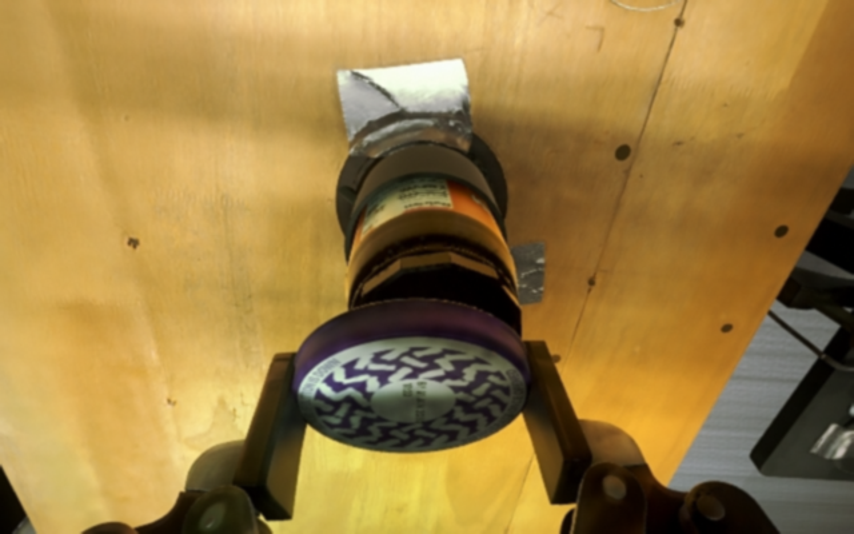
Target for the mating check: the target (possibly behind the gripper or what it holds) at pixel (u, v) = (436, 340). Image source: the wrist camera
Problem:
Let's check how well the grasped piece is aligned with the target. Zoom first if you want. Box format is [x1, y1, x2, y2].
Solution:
[260, 104, 690, 534]
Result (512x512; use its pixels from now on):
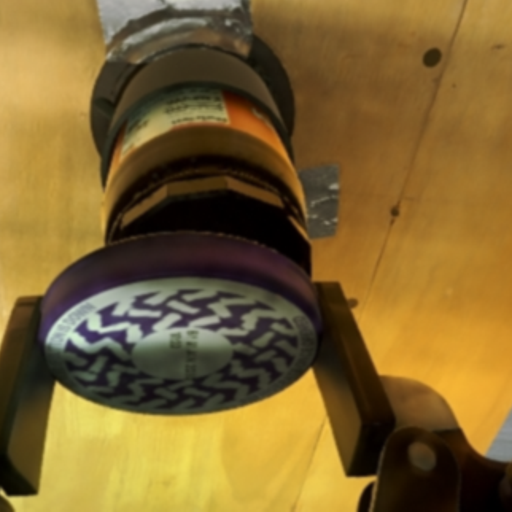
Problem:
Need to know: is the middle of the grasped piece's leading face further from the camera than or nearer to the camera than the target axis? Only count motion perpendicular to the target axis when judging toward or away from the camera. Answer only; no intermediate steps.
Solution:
Nearer
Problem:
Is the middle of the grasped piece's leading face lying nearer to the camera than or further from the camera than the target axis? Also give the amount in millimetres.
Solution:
Nearer, 4.7 mm
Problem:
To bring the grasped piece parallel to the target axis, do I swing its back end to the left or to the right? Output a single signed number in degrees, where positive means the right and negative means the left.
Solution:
0.8
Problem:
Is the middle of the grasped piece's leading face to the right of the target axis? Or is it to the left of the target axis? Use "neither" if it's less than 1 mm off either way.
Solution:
Left
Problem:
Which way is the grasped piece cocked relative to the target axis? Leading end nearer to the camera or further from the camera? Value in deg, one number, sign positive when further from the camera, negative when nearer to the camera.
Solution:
-16.0
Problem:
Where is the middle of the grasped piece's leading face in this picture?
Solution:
[181, 322]
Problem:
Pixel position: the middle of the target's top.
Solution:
[209, 281]
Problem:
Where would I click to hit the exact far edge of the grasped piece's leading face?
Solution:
[188, 384]
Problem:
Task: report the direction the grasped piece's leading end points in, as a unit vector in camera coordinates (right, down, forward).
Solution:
[-0.04, -0.69, 0.72]
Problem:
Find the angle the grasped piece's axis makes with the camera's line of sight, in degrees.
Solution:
58.0°
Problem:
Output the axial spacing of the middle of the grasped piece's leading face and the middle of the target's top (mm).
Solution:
21.5 mm
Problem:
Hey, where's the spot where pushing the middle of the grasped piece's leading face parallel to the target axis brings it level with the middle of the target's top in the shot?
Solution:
[180, 269]
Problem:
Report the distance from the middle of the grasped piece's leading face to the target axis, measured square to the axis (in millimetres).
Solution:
9.4 mm
